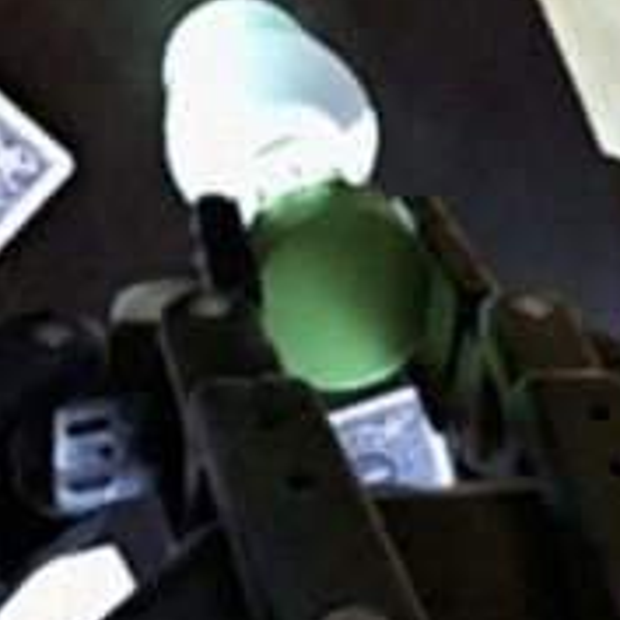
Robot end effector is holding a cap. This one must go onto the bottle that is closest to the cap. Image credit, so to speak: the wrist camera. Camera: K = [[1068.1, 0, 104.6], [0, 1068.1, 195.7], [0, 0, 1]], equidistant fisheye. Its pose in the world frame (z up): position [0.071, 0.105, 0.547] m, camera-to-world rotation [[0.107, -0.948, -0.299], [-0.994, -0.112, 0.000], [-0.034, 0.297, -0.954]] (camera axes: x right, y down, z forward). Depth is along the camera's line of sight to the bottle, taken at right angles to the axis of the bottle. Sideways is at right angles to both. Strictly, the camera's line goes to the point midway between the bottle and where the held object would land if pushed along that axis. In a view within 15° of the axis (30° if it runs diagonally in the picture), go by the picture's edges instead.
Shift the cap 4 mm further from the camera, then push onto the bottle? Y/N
Yes. It's already straight, so go ahead.
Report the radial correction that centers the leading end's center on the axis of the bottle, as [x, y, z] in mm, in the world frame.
[-3.1, -2.9, 0.0]
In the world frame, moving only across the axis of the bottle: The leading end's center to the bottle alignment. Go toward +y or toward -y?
-y
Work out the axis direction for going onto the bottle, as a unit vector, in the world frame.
[0.00, 0.00, -1.00]
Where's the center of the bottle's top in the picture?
(316, 234)
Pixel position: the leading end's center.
(324, 264)
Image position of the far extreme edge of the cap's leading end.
(357, 338)
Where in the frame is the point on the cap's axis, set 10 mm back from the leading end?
(336, 289)
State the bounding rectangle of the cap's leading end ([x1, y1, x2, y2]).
[234, 177, 412, 346]
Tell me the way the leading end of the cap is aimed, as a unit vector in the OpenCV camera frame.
[0.03, -0.29, 0.96]
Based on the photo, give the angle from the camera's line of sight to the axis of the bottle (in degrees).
21.4
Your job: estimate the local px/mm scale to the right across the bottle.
5.8
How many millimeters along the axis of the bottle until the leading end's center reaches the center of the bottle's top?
24 mm
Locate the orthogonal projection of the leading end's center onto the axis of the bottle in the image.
(339, 285)
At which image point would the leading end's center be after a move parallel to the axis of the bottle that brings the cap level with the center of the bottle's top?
(302, 215)
